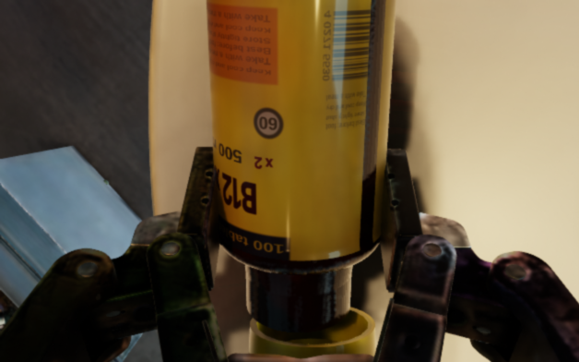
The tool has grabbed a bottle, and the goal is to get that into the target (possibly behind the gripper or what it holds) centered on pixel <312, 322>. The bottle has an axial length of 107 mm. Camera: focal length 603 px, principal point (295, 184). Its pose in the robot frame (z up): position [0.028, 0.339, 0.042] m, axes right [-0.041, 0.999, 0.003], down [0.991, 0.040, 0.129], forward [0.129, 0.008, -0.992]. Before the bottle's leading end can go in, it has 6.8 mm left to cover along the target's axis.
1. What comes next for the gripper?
Tilt the bottle's back end 13 degrees away from the viewer, pivoting on its leading end. Shift the bottle 4.4 mm to the right and 0.8 mm away from the viewer. Then push it straight in.
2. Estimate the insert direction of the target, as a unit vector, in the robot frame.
[1.00, 0.05, 0.00]
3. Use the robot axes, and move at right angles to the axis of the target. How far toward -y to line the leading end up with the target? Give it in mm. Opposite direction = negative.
-4.4
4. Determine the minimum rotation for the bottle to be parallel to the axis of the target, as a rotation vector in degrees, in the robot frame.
[1, -13, 1]
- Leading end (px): (298, 302)
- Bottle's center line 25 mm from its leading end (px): (299, 231)
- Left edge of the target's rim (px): (256, 322)
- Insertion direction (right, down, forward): [0.01, 0.99, 0.13]
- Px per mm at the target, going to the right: 3.1
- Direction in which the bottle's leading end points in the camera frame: [-0.01, 0.93, 0.36]
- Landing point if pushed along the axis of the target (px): (298, 323)
